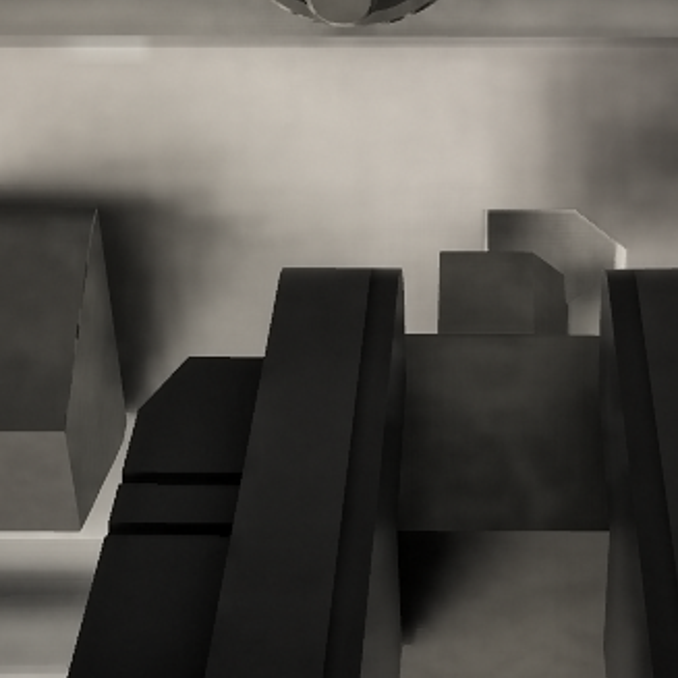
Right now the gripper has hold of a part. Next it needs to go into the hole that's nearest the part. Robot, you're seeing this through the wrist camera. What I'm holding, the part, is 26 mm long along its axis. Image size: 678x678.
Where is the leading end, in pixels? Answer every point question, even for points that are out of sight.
(500, 343)

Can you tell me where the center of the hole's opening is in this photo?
(553, 309)

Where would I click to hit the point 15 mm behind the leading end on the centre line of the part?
(501, 511)

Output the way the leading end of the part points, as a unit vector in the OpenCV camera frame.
[-0.02, -0.62, 0.79]

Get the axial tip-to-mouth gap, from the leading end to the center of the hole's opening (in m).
0.011

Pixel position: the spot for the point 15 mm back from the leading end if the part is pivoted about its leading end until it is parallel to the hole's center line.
(499, 509)

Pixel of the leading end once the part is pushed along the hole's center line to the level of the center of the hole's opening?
(501, 235)

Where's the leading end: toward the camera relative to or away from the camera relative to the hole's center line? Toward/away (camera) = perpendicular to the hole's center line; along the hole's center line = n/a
toward

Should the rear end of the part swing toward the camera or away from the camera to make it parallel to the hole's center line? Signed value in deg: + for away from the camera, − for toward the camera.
-1

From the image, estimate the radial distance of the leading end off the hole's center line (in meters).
0.008
